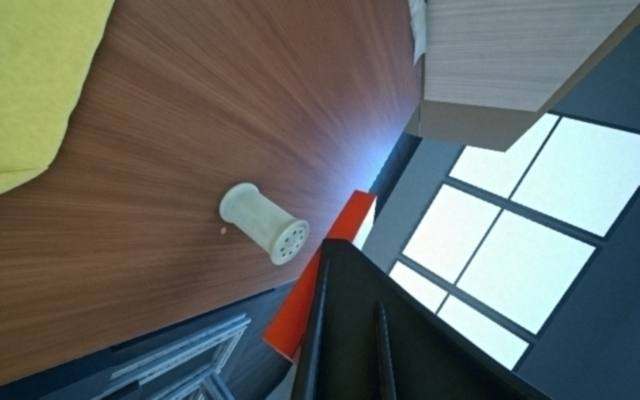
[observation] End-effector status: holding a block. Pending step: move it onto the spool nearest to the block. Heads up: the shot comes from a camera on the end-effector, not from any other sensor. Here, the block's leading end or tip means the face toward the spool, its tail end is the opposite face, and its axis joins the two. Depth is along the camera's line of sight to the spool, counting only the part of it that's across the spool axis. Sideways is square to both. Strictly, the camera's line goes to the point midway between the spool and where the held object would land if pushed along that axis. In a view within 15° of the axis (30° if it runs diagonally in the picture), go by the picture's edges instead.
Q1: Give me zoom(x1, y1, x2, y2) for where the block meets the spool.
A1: zoom(210, 130, 430, 350)
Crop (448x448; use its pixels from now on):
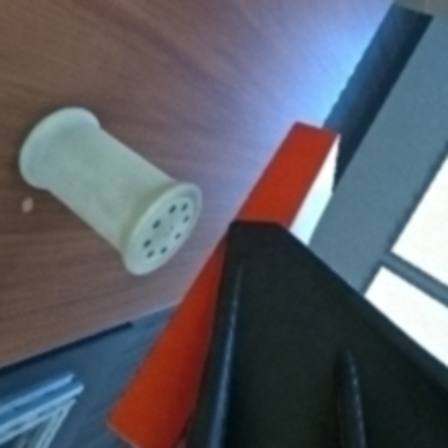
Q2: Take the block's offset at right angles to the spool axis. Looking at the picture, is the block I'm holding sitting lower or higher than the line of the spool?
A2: higher
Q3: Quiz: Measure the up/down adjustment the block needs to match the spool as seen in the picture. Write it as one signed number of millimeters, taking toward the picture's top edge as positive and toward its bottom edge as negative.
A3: -2.8 mm
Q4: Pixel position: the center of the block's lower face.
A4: x=228, y=263
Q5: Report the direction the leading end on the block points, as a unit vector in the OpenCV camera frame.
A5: [-0.87, -0.29, 0.40]
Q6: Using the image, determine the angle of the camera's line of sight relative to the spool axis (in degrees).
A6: 65
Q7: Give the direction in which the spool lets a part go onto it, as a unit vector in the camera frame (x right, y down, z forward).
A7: [-0.77, -0.46, 0.44]
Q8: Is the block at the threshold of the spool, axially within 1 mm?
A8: No
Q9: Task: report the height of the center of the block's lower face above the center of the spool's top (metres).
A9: 0.0198
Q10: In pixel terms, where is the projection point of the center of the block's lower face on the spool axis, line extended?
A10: x=222, y=273
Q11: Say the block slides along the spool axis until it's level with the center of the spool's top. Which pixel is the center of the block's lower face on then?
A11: x=173, y=221
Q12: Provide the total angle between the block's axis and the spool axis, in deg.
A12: 12
